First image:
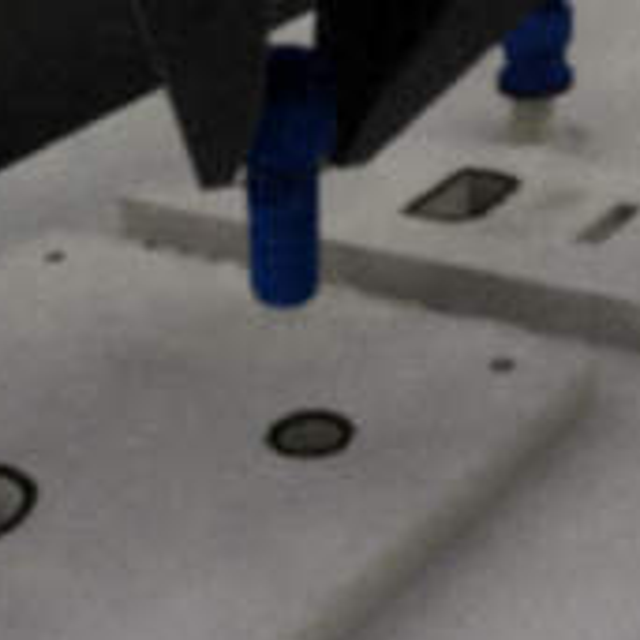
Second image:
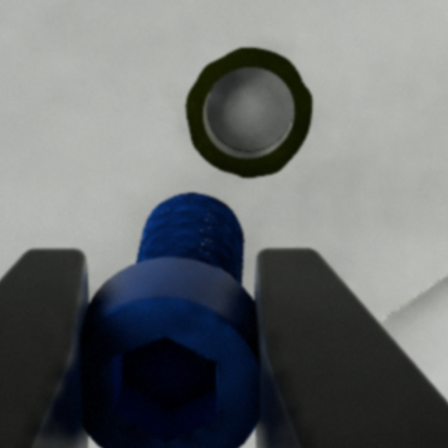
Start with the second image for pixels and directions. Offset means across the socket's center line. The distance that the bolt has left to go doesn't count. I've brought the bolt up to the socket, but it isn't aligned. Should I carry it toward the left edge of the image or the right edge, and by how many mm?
The right edge, 4 mm
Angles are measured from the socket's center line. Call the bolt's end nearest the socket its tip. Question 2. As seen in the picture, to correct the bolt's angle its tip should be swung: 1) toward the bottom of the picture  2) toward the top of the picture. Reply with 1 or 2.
1
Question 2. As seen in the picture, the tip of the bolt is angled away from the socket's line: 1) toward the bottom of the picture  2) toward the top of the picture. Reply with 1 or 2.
2
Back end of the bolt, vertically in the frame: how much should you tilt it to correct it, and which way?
12°, up
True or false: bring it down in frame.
False
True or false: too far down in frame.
True
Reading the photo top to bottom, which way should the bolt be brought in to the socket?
Toward the top
